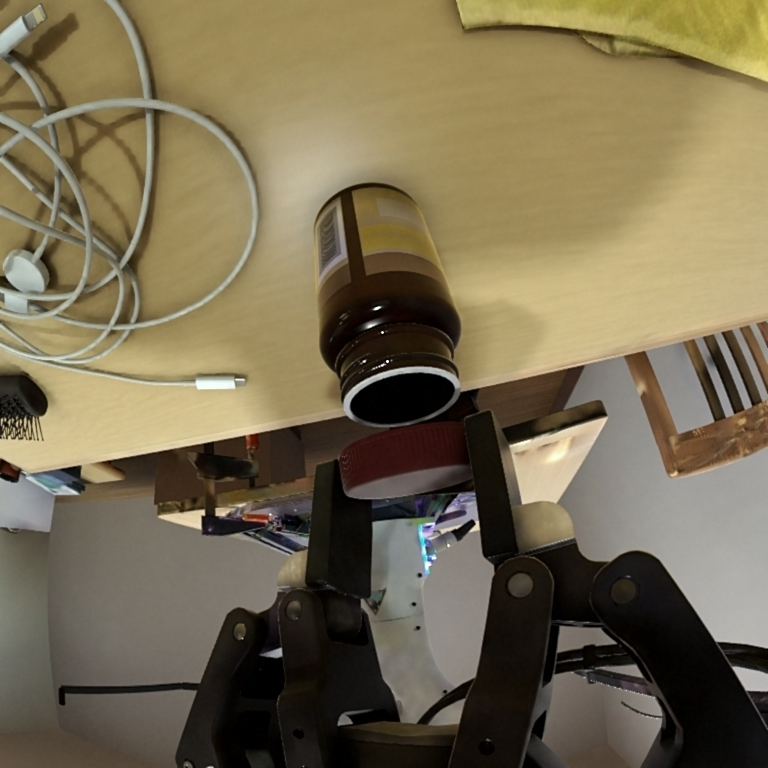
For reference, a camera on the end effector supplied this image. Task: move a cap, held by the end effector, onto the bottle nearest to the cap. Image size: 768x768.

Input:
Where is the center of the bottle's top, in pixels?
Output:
(403, 401)
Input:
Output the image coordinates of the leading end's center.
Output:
(410, 447)
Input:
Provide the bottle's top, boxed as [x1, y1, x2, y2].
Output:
[343, 368, 461, 427]
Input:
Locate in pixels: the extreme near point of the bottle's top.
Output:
(397, 370)
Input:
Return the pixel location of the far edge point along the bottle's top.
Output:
(407, 425)
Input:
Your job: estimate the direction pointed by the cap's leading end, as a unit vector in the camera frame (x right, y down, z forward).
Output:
[-0.16, -0.90, 0.42]
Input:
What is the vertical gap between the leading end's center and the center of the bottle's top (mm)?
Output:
13.7 mm
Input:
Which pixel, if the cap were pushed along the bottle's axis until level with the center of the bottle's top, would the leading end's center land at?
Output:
(402, 405)
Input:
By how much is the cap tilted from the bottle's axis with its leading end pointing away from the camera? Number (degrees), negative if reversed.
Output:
-6
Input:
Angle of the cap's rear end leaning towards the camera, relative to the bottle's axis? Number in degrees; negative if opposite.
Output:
-6
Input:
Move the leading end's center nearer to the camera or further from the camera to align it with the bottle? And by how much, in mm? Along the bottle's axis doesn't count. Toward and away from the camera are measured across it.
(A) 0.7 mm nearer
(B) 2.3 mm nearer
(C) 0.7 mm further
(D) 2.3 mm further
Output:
B
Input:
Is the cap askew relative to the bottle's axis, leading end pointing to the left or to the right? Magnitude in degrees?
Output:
0°
